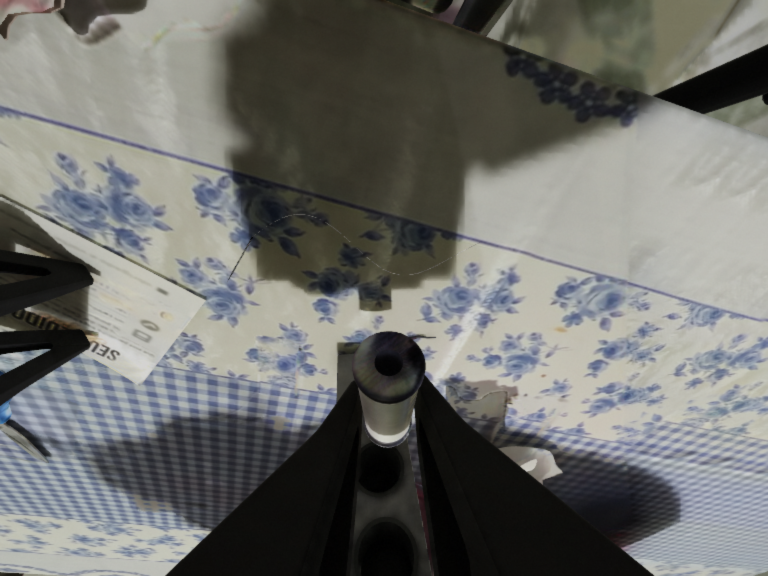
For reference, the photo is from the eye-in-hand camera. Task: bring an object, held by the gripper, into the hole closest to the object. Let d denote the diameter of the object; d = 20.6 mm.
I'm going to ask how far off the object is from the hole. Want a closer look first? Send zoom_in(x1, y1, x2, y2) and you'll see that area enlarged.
zoom_in(180, 246, 510, 576)
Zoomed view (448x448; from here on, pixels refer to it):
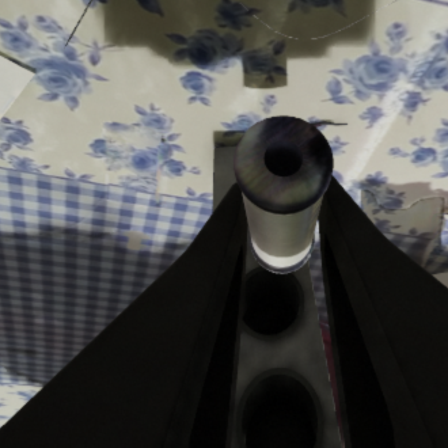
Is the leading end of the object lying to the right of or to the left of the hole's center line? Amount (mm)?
right, 4.8 mm
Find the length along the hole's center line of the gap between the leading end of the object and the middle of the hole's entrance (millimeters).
30.8 mm
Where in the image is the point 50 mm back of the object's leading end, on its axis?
(282, 175)
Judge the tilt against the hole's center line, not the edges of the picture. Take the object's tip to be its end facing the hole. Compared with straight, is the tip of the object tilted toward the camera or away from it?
The tip is tilted 17° away from the camera.
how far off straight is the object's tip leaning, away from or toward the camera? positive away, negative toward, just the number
+17°
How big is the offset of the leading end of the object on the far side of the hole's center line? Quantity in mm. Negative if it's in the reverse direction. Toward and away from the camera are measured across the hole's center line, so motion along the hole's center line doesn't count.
4.3
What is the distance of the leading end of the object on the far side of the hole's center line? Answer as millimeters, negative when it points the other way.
4.3
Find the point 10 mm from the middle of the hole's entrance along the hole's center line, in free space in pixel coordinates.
(268, 285)
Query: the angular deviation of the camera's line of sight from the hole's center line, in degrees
25 degrees
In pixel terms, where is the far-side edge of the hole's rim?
(268, 269)
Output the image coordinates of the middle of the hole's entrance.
(269, 300)
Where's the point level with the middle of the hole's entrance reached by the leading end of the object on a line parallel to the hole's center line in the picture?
(282, 287)
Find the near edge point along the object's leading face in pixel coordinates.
(283, 274)
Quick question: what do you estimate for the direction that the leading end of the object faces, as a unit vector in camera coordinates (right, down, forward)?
[0.00, 0.63, 0.78]
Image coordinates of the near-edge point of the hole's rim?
(269, 334)
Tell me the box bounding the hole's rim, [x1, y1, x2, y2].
[238, 269, 299, 334]
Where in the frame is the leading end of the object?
(281, 237)
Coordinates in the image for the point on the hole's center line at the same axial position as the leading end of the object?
(266, 251)
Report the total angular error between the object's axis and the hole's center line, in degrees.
17 degrees
